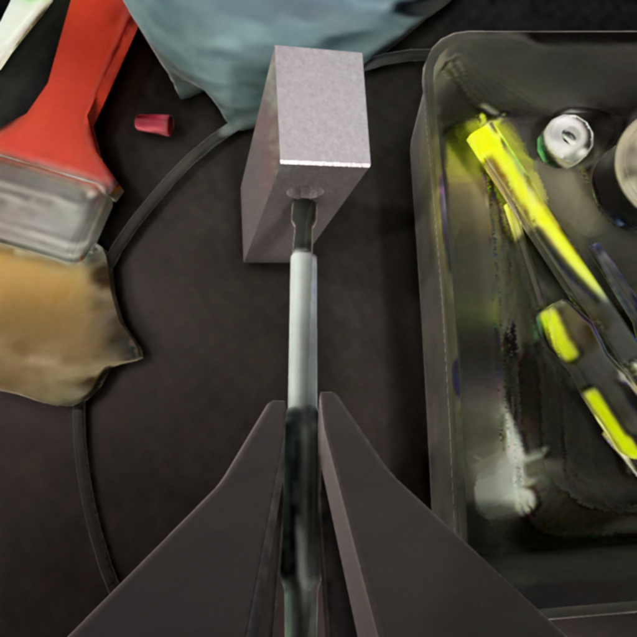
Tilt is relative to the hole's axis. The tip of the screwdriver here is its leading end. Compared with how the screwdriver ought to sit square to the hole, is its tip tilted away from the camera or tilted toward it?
Away from the camera

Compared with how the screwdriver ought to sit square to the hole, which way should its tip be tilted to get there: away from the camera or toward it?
Toward it

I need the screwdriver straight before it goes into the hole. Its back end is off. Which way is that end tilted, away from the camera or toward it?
Toward the camera.

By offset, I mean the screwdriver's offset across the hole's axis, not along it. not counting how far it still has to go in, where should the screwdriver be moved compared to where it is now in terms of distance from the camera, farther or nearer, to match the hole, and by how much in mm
nearer, 4 mm

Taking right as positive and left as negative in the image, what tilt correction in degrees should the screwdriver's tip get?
-3°

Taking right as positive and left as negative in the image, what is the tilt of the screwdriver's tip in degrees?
3°
